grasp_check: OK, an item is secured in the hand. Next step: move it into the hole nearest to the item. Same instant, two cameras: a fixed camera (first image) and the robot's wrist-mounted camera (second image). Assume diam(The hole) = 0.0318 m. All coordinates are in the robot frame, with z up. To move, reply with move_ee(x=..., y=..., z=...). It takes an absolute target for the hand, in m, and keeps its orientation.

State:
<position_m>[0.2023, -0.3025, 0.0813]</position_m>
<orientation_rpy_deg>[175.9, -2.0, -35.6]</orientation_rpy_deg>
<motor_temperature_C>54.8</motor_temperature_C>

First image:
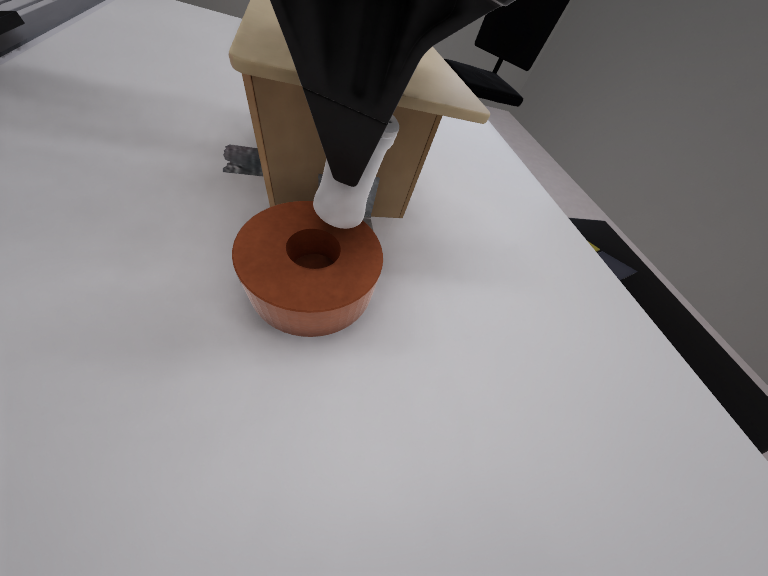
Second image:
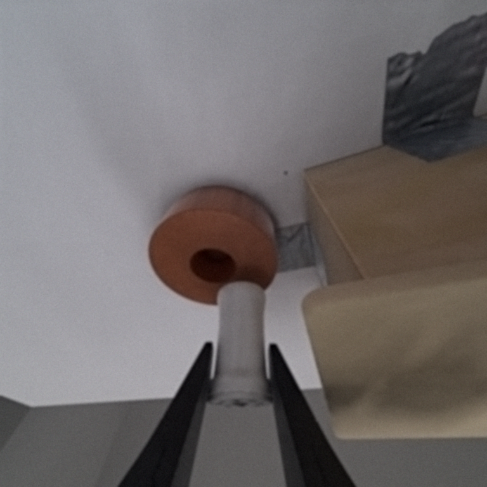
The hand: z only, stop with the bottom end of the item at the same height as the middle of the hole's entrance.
move_ee(x=0.2023, y=-0.3025, z=0.0665)
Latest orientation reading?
[175.9, -2.0, -35.6]
